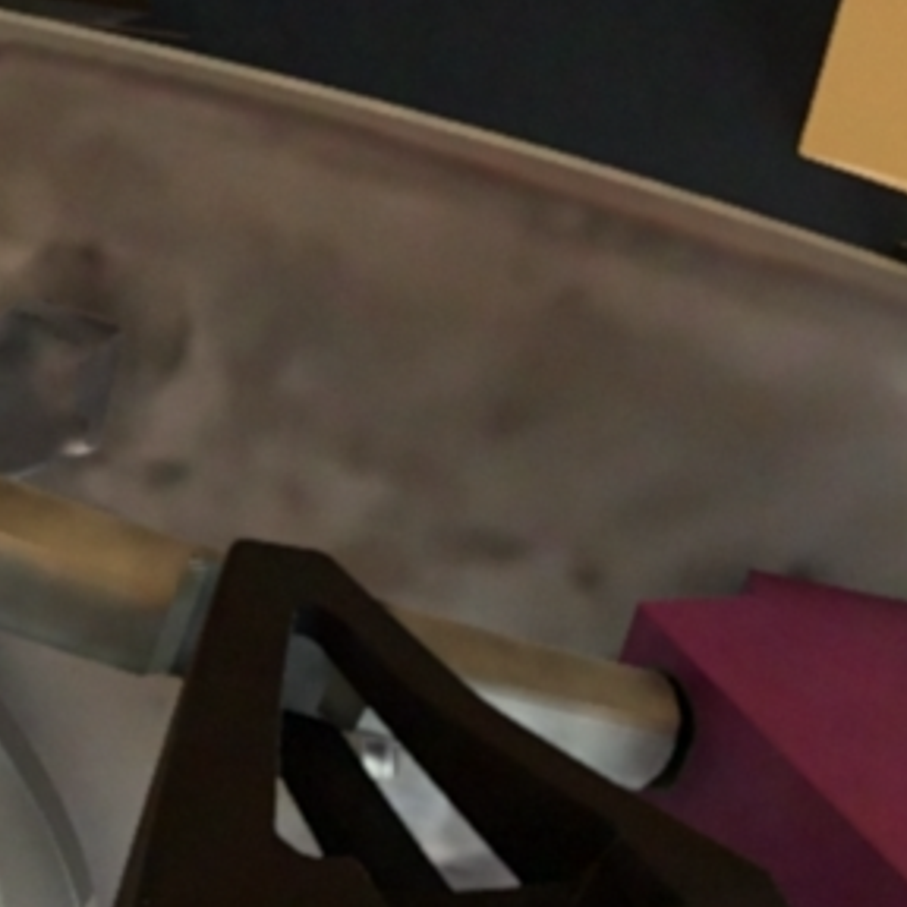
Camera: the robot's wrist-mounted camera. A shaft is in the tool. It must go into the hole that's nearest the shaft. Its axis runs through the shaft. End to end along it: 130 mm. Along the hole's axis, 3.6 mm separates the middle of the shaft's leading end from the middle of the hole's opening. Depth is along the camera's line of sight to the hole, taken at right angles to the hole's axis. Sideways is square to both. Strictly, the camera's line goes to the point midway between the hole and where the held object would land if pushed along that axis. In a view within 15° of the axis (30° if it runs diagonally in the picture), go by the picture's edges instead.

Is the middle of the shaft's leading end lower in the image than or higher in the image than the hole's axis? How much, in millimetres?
0 mm

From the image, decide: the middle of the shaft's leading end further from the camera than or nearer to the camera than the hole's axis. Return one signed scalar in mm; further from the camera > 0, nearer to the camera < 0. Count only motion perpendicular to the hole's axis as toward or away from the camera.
-2

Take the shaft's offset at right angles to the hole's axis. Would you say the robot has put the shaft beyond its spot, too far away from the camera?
No

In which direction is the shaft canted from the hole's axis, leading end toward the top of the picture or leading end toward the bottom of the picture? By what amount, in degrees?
Down, 15°

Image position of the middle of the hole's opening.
(656, 729)

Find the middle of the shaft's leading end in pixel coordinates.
(646, 732)

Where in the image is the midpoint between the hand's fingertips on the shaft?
(259, 605)

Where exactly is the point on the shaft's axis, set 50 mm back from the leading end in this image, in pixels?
(362, 665)

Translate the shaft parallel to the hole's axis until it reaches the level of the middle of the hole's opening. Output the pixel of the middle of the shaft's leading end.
(664, 730)

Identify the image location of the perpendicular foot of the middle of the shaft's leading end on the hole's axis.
(639, 731)
